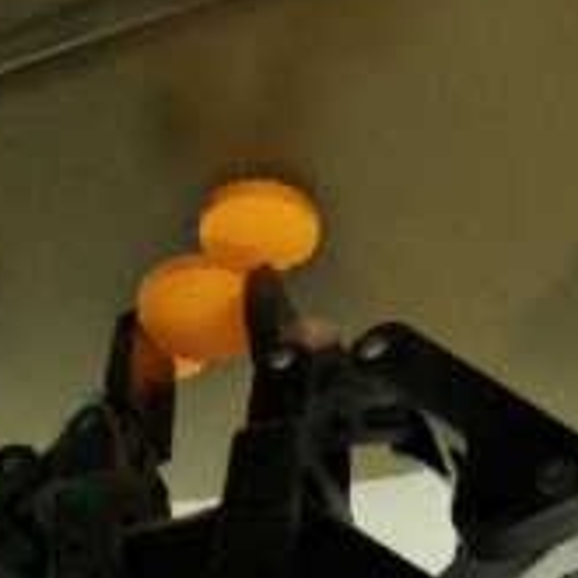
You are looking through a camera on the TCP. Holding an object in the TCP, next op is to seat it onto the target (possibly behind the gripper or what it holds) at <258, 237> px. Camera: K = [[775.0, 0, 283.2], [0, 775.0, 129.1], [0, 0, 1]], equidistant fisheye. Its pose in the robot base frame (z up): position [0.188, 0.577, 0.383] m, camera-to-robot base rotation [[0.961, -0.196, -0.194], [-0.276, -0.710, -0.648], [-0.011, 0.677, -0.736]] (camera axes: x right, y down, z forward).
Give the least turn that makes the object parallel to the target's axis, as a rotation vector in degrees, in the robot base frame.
[10, -11, 0]
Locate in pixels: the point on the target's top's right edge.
(317, 241)
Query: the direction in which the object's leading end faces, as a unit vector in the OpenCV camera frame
[-0.12, -0.49, 0.86]
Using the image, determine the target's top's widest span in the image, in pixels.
118 px
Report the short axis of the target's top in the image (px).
75 px
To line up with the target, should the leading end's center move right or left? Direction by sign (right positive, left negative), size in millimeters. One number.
14
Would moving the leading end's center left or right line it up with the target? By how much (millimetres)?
right, 14 mm
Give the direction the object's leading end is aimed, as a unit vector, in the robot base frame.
[-0.19, -0.18, -0.97]
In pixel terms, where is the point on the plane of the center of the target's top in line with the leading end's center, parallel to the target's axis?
(207, 237)
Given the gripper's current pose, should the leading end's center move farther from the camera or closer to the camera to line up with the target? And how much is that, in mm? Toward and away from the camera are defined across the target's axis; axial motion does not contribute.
closer, 2 mm
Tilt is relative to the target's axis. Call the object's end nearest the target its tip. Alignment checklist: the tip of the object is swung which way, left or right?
left
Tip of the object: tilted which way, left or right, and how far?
6° to the left
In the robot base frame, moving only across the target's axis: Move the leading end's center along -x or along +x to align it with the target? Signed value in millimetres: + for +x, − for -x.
13
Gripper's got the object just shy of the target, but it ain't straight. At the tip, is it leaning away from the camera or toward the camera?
Away
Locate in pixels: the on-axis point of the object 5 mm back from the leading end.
(201, 314)
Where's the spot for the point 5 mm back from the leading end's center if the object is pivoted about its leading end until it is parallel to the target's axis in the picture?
(199, 317)
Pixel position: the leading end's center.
(200, 301)
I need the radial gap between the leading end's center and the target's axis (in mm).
14 mm
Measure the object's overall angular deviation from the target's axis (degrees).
15°
